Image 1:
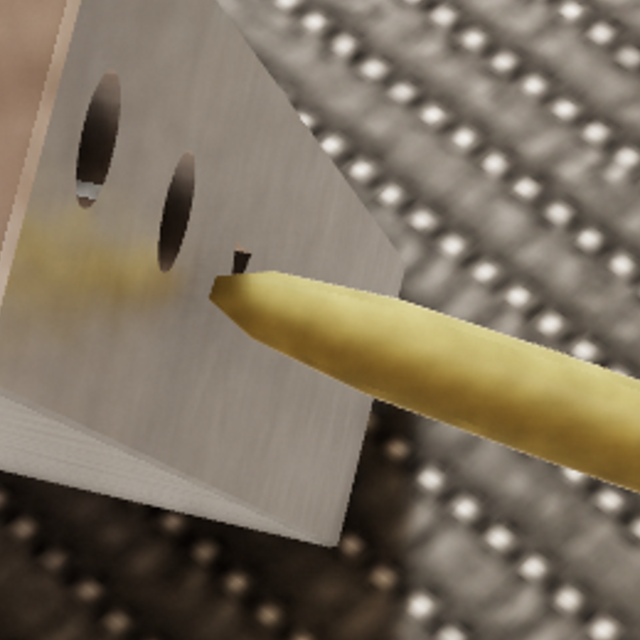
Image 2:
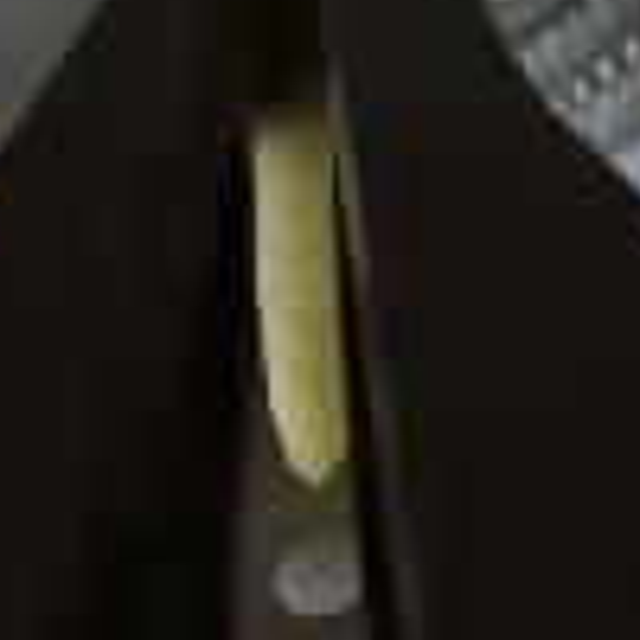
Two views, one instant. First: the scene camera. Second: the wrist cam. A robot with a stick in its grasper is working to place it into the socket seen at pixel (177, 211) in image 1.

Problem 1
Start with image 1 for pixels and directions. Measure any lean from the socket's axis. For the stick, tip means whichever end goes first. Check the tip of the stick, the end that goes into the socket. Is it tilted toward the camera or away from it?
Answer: Toward the camera

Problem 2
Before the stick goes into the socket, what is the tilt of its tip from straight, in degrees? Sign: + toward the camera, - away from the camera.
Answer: +14°

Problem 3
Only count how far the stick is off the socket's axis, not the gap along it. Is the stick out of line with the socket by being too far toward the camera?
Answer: No

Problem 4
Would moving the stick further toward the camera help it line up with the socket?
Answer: Yes

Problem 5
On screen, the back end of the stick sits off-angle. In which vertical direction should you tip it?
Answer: Up

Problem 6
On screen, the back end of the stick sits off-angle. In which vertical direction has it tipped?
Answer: Down
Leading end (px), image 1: (212, 287)
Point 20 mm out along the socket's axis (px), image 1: (520, 286)
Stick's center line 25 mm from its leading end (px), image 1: (608, 425)
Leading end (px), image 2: (317, 476)
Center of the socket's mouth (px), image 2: (323, 576)
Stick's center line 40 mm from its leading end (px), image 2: (295, 118)
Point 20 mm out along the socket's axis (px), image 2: (323, 503)
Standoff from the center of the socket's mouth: 1 mm
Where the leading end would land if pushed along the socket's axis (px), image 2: (317, 481)
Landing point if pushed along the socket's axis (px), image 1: (191, 282)

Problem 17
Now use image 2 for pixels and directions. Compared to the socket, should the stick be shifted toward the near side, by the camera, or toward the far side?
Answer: Toward the near side, 7 mm.

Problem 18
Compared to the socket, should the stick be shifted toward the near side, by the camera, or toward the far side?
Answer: Toward the near side, 7 mm.
